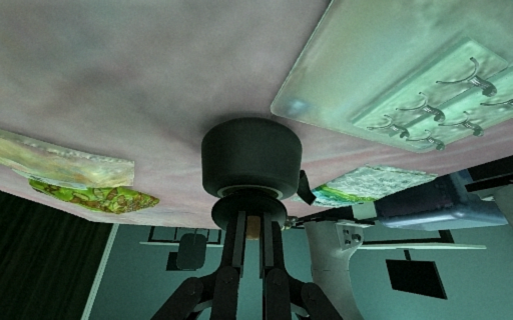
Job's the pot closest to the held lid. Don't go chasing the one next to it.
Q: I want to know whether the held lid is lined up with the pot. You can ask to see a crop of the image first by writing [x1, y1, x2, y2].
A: [190, 140, 320, 270]
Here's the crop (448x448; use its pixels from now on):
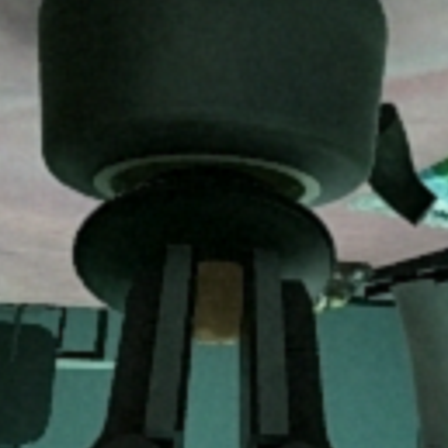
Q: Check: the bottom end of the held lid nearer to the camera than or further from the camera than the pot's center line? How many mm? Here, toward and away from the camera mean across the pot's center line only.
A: Hard to tell from this view: probably between 11 mm nearer and 4 mm further. A closer look or another angle would help.
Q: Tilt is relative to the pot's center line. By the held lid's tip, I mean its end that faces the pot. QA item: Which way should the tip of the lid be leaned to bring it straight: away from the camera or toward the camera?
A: The tip should be leaned 23° toward the camera.
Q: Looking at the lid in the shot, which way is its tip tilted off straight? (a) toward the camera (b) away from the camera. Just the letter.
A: b
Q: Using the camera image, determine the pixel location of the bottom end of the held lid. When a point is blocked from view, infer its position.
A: (206, 220)
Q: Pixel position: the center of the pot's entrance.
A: (207, 190)
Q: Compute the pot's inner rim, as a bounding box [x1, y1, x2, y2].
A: [108, 160, 305, 213]
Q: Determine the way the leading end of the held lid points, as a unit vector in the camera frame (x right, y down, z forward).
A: [0.00, -0.66, 0.75]
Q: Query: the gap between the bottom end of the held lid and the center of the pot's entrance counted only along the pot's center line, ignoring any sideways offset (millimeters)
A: 9 mm
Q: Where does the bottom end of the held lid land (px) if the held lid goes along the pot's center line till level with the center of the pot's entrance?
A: (207, 183)
